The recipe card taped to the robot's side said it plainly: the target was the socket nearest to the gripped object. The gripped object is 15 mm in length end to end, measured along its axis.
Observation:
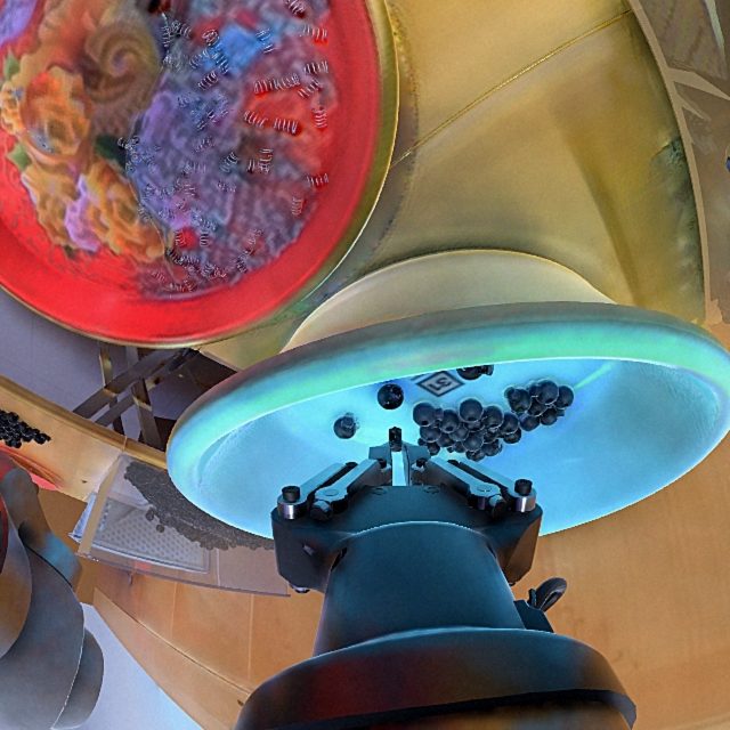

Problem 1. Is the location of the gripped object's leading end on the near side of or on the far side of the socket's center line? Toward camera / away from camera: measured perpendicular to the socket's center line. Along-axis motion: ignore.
far side
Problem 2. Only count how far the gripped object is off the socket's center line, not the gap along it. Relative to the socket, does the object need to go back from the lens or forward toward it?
Forward toward the lens, 2 mm.
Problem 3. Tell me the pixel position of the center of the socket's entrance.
[390, 405]
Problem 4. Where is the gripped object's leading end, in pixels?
[394, 427]
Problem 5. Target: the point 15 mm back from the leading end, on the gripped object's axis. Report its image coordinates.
[395, 448]
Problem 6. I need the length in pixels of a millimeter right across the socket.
1.5
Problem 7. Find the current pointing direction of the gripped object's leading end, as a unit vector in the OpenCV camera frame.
[0.01, -0.81, 0.59]
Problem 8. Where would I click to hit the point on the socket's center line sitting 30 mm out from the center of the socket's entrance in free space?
[392, 447]
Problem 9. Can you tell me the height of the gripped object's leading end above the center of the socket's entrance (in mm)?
15 mm
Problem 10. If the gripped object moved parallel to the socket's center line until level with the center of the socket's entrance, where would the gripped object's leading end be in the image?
[394, 407]
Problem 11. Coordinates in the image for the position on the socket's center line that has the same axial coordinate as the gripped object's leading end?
[391, 425]
